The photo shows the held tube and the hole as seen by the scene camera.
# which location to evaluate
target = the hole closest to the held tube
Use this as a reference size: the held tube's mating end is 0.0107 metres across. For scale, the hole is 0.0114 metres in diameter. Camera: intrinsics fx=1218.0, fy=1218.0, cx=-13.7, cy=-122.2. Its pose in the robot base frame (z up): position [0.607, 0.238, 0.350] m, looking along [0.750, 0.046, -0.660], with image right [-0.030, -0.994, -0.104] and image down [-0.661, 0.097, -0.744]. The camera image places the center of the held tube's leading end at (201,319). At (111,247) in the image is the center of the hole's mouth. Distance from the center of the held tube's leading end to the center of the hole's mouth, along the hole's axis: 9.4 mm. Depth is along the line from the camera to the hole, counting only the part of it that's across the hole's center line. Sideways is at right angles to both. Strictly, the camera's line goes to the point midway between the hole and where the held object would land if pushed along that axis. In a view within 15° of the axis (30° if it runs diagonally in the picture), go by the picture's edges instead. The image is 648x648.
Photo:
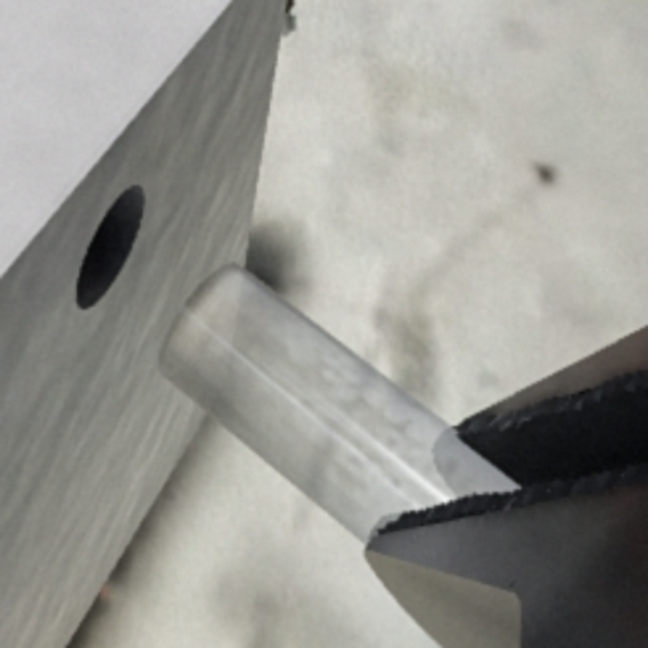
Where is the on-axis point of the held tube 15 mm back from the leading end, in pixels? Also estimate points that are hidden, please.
(361,447)

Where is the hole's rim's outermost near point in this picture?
(92,236)

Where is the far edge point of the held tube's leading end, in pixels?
(219,329)

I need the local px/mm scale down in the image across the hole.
12.0

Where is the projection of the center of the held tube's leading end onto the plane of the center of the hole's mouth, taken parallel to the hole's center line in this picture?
(101,264)

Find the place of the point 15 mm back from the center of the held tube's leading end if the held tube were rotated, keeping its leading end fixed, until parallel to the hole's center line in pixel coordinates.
(380,417)

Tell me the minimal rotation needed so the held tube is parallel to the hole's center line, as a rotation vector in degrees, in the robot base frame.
[1, -1, 11]

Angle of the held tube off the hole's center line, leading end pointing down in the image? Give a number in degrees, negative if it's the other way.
-10

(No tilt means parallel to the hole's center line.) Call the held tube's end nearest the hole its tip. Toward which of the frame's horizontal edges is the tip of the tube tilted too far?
Toward the top edge

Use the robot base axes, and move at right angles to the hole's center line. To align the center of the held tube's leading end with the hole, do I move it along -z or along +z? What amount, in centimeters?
0.0 cm

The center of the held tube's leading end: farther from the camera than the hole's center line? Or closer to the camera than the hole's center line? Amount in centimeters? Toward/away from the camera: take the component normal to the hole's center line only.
0.0 cm

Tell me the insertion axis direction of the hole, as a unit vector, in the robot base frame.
[0.60, 0.80, 0.00]

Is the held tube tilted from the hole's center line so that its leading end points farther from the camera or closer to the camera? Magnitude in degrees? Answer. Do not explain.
6 degrees farther

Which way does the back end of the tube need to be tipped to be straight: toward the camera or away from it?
The back end needs to be tipped away from the camera.

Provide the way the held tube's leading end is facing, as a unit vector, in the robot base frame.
[0.74, 0.67, -0.02]
